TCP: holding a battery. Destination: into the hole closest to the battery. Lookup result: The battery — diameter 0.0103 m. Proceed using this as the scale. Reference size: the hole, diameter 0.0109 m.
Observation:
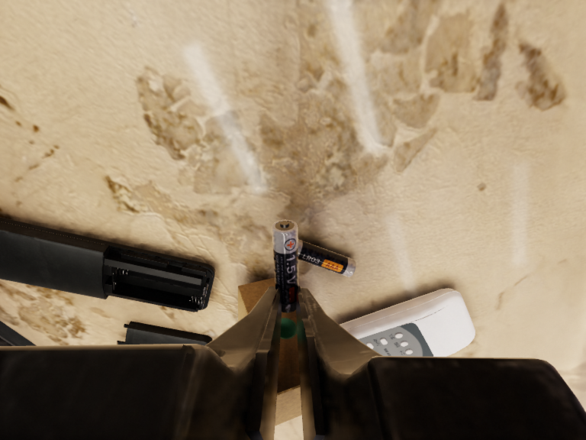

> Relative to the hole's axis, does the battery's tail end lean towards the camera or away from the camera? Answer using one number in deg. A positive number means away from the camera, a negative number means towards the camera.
4
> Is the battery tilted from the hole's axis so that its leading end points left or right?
Right
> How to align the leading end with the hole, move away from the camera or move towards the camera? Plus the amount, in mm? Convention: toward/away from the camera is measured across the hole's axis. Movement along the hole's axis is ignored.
Towards, 0.5 mm
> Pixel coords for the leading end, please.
[287, 305]
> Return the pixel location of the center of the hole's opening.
[285, 328]
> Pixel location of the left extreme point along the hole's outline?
[274, 326]
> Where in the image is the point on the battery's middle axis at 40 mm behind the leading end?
[284, 231]
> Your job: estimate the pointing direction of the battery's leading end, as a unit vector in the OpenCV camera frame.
[0.02, 0.87, 0.50]
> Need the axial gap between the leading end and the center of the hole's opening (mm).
16.6 mm
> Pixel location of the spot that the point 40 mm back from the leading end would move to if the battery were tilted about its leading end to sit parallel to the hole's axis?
[296, 237]
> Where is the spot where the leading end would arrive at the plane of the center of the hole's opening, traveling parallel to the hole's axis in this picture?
[284, 327]
